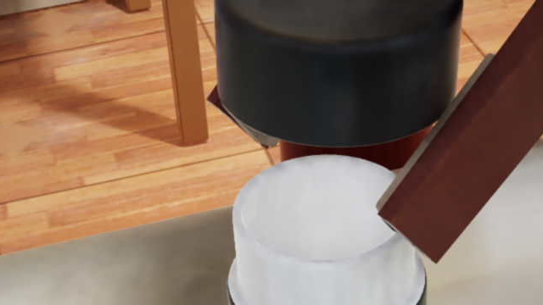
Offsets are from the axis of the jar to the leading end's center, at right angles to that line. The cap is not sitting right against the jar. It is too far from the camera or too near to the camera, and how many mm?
Too near to the camera, by 3 mm.

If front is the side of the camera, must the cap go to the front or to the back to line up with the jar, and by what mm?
To the back, 3 mm.

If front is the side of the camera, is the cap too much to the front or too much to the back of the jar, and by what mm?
Too much to the front, 3 mm.

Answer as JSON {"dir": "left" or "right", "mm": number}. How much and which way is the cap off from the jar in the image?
{"dir": "right", "mm": 4}

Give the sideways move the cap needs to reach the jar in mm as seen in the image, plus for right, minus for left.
-4 mm

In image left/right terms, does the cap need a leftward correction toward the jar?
Yes

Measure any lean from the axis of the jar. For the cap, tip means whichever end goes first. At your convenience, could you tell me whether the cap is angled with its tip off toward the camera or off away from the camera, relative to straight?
Toward

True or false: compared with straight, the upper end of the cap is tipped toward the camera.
False

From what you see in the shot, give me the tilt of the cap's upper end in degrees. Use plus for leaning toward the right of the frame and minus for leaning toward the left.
3°

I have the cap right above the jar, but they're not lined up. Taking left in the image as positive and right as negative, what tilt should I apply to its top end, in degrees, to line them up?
3°

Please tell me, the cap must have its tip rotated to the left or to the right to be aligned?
To the right.
